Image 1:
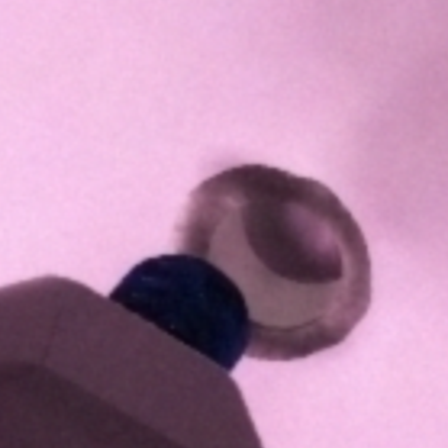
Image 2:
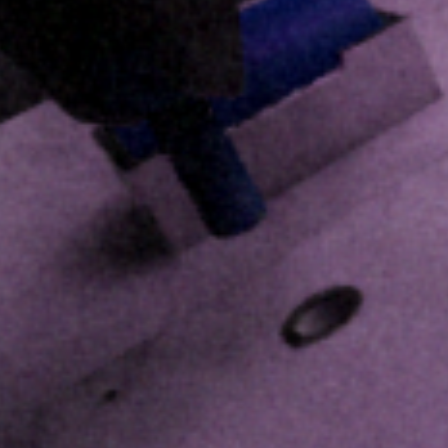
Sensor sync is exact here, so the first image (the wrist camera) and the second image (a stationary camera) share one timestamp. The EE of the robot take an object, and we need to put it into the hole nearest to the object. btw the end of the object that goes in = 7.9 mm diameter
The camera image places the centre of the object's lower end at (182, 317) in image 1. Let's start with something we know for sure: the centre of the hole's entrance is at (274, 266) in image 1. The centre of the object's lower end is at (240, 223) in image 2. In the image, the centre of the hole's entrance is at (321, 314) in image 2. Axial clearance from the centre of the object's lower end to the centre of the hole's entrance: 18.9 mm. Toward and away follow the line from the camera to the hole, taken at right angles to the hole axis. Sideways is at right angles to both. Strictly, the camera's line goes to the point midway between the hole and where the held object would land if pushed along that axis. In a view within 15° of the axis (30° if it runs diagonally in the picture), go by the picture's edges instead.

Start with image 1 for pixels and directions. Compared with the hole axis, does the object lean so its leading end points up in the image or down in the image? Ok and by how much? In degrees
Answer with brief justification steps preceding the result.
Leading end at (182, 317)
10 mm back along its center line: (128, 385)
If it were straight, that would be at (130, 382)
The difference has a component of 3.4 px down in the image
At about 17.66 px/mm, that's 3.4 / 17.66 = 0.2 mm
Its back end leans asin(0.2 / 10) = 1° that way, so its leading end points up in the image
Final answer: 1° up

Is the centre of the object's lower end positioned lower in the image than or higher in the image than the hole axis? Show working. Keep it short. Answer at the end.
Leading end at (182, 317), hole at (274, 266)
Gap along the axis ≈ 18.9 mm
Pushed straight in, it lands at (264, 213)
Its miss has a component of 51.4 px up in the image
Scale that way ≈ 15.28 px/mm
Offset = 51.4 / 15.28 = 3.4 mm
Final answer: Higher
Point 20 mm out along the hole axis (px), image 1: (188, 382)
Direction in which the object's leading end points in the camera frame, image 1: [0.35, -0.35, 0.87]
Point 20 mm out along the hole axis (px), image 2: (256, 201)
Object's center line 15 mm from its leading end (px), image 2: (186, 126)
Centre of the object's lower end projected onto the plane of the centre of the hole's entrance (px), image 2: (304, 330)
